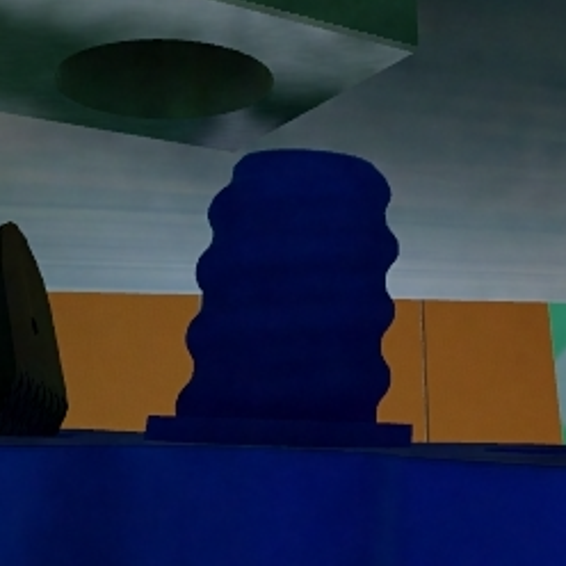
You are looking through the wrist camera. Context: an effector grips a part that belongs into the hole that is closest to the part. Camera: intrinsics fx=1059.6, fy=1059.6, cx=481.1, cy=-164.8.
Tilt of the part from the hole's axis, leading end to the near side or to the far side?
near side
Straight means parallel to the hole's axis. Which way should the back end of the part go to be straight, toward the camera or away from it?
Toward the camera, by 6°.
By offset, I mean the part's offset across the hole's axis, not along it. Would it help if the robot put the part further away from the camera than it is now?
No
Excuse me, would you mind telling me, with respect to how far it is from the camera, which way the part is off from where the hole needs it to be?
Too far from the camera
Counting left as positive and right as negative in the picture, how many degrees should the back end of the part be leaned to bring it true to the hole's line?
-5°
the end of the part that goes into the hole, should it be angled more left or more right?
left
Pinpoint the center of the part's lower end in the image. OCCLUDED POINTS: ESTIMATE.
[311, 164]
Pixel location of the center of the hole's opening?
[166, 82]
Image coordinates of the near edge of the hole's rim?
[161, 38]
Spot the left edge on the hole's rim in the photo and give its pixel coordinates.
[53, 82]
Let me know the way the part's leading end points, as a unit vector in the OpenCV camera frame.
[0.03, -0.87, 0.49]
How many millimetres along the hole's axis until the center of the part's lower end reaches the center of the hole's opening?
5.4 mm
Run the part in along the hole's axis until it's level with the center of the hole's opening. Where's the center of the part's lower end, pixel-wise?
[312, 119]
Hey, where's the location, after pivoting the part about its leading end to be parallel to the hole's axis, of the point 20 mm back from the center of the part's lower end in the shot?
[308, 352]
